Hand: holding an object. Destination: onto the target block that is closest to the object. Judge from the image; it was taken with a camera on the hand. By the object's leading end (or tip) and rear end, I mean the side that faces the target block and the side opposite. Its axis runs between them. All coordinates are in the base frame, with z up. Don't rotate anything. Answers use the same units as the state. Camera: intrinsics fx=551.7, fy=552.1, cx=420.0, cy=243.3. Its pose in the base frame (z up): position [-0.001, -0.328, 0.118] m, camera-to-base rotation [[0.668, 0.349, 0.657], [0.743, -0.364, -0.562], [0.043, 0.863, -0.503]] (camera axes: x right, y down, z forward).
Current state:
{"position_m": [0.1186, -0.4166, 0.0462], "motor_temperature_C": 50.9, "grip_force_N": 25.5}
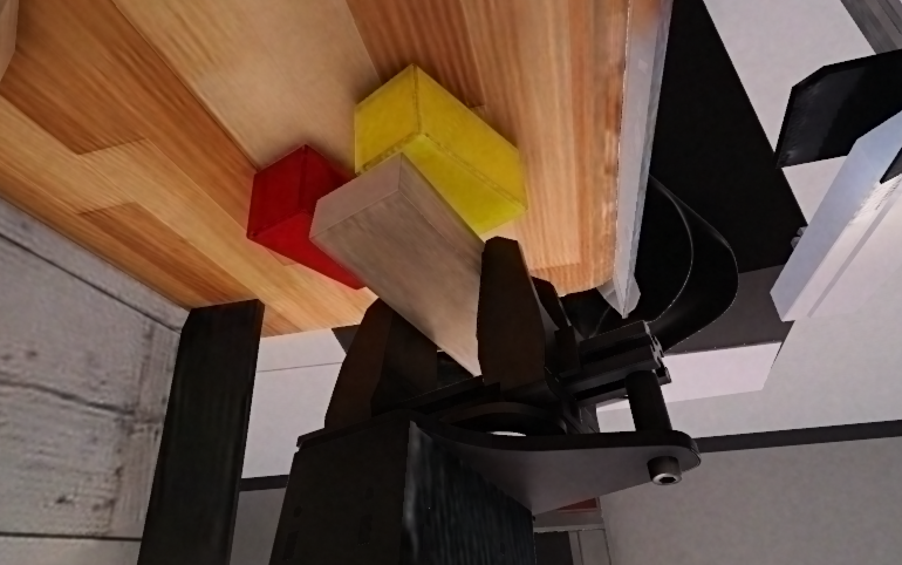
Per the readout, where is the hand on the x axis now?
0.1186
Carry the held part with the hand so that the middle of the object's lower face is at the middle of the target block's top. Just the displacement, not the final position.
[0.0032, -0.0024, -0.0304]
